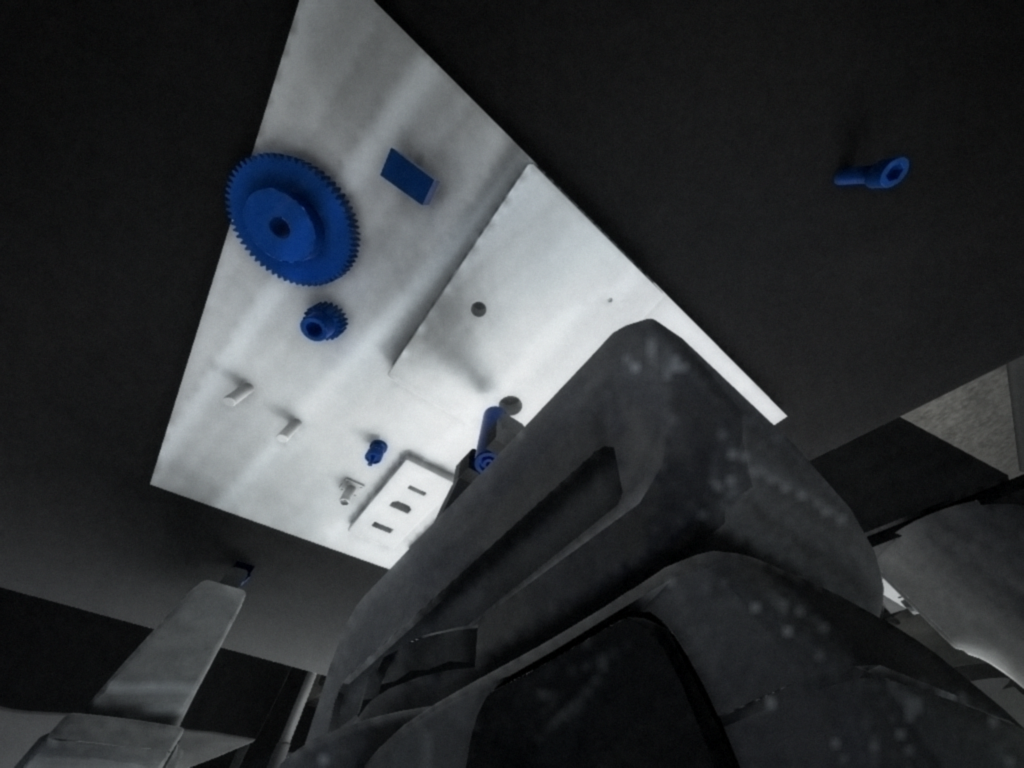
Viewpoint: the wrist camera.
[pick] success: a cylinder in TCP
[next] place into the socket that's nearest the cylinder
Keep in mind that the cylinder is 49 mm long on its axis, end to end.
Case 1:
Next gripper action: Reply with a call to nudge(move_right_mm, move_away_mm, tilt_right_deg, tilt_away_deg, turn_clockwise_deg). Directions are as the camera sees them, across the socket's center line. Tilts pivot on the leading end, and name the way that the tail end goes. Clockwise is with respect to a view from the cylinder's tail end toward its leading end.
nudge(10.4, 2.1, 3, 6, 0)
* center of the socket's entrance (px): (510, 406)
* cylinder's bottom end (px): (495, 416)
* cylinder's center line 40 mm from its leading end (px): (490, 453)
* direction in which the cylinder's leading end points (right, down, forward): [0.02, -0.42, 0.91]
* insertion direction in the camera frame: [-0.03, -0.51, 0.86]
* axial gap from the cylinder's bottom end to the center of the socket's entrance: 15.2 mm
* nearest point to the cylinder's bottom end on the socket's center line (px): (510, 418)
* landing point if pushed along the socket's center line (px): (495, 403)
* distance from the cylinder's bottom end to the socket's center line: 10.6 mm
